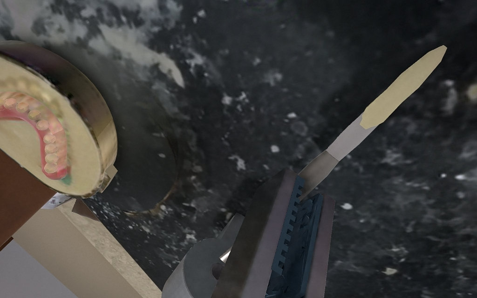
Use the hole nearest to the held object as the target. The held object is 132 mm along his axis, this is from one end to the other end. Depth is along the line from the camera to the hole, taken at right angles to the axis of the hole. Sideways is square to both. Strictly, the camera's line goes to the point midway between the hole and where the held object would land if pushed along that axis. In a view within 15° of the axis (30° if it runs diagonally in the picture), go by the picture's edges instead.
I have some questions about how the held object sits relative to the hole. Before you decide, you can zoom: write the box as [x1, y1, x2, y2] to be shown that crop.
[150, 198, 250, 298]
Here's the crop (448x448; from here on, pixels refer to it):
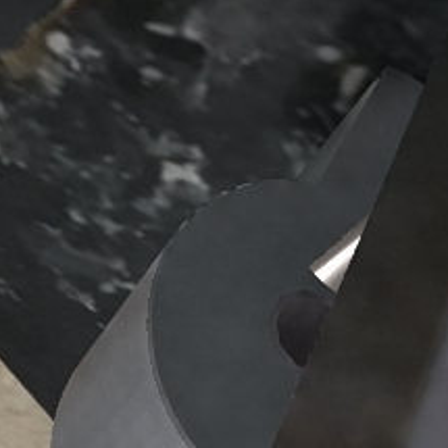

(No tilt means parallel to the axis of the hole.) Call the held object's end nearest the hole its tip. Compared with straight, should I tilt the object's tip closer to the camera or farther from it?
Farther from the camera.

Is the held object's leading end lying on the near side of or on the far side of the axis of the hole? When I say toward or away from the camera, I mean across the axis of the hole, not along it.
near side

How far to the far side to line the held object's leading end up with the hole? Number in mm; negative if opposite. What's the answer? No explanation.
+8.5

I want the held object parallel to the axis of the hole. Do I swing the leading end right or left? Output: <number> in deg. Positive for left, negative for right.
-2

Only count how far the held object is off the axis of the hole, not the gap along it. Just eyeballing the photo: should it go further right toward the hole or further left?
It should go further right.

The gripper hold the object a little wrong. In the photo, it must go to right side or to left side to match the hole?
Right side
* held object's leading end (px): (328, 281)
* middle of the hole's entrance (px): (312, 334)
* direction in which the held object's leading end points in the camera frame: [-0.57, 0.70, 0.43]
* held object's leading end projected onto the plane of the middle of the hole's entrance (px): (256, 360)
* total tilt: 13°
